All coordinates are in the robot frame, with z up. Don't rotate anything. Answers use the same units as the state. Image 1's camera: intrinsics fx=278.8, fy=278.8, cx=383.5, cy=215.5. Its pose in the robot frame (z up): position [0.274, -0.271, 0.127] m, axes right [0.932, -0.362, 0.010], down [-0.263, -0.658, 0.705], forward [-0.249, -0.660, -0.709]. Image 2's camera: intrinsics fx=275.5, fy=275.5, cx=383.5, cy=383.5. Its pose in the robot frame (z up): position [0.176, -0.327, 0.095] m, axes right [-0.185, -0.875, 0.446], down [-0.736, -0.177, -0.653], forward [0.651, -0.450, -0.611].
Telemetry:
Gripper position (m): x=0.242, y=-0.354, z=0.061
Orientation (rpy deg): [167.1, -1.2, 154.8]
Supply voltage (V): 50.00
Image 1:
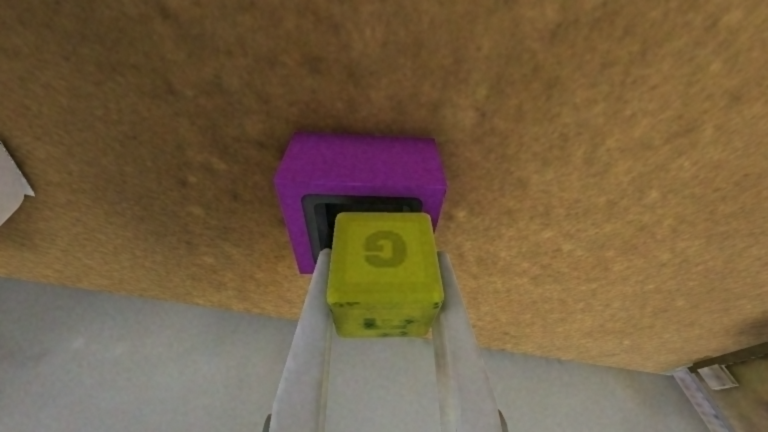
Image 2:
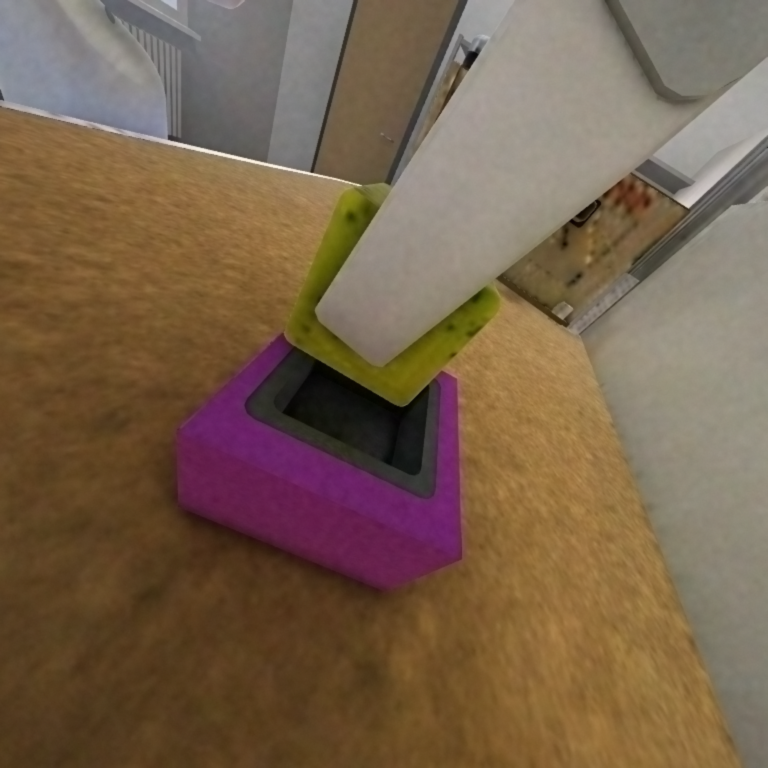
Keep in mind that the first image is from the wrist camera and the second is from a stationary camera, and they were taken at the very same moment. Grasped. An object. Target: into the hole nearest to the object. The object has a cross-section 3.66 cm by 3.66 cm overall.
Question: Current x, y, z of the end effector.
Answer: x=0.242, y=-0.354, z=0.061
